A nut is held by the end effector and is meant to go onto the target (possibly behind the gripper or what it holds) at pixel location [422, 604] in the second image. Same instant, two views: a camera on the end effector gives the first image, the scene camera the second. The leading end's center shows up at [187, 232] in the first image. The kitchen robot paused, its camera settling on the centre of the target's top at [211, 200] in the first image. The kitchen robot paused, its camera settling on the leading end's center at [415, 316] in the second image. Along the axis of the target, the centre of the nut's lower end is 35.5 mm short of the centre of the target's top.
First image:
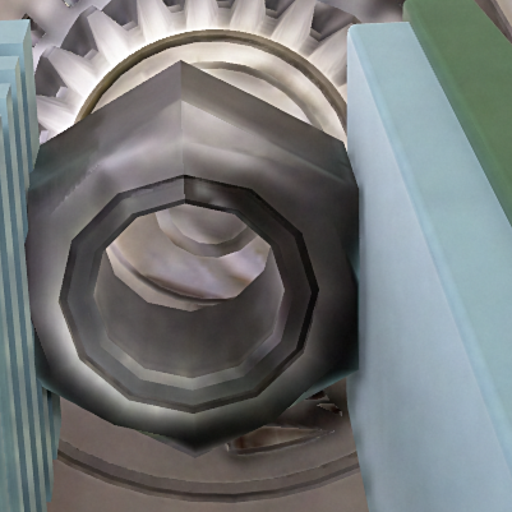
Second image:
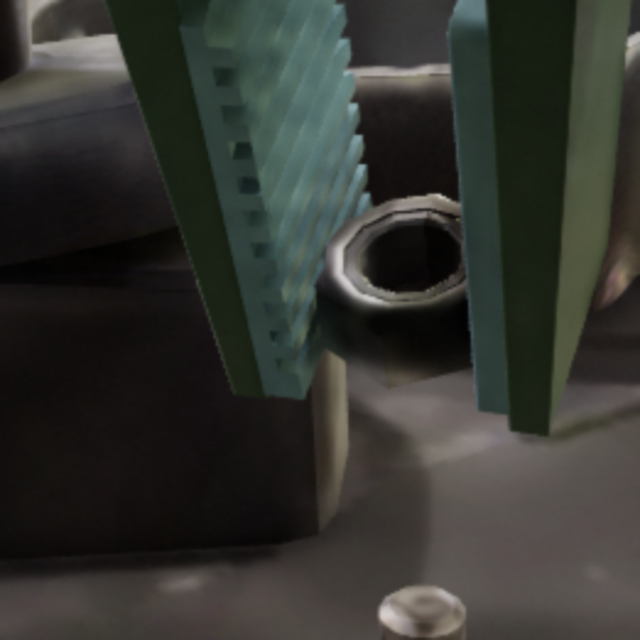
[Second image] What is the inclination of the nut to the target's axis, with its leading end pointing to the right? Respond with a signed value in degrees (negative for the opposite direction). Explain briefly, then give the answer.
Leading end at [415, 316]
10 mm back along its center line: [409, 242]
If it were straight, that would be at [417, 222]
The difference has a component of 7.7 px to the left
At about 11.14 px/mm, that's 7.7 / 11.14 = 0.7 mm
Its tail end leans asin(0.7 / 10) = 4° that way, so its leading end points to the right
=> +4
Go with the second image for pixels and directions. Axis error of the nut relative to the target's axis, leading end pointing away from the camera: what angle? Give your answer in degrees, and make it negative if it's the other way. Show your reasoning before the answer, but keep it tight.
If it were straight, the nut would be seen about 62° from end-on
It's seen about 44° from end-on
Its tail end leans 62 - 44 = 18° nearer to the camera, so its leading end points further from the camera
=> +18
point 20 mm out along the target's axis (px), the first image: [210, 215]
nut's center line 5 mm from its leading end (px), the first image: [188, 269]
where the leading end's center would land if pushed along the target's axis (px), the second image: [411, 602]
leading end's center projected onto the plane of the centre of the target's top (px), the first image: [196, 201]
